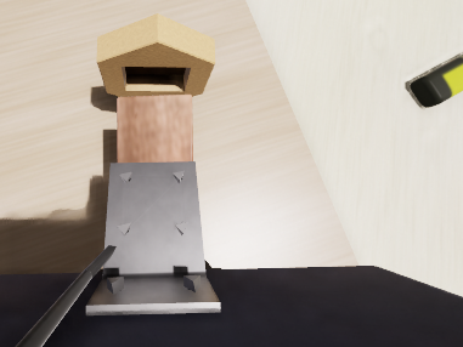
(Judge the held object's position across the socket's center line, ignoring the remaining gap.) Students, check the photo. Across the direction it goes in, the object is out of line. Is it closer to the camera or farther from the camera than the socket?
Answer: Closer

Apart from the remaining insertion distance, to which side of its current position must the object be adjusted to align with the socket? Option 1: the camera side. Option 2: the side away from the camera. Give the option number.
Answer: 2

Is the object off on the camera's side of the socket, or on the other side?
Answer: the camera's side

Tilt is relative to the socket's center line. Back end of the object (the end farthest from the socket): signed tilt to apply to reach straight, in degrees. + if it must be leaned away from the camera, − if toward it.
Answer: -9.0°

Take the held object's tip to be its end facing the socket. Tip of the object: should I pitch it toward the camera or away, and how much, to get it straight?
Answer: Away, 9.0°

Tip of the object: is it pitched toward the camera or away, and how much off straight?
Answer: Toward, 9.0°
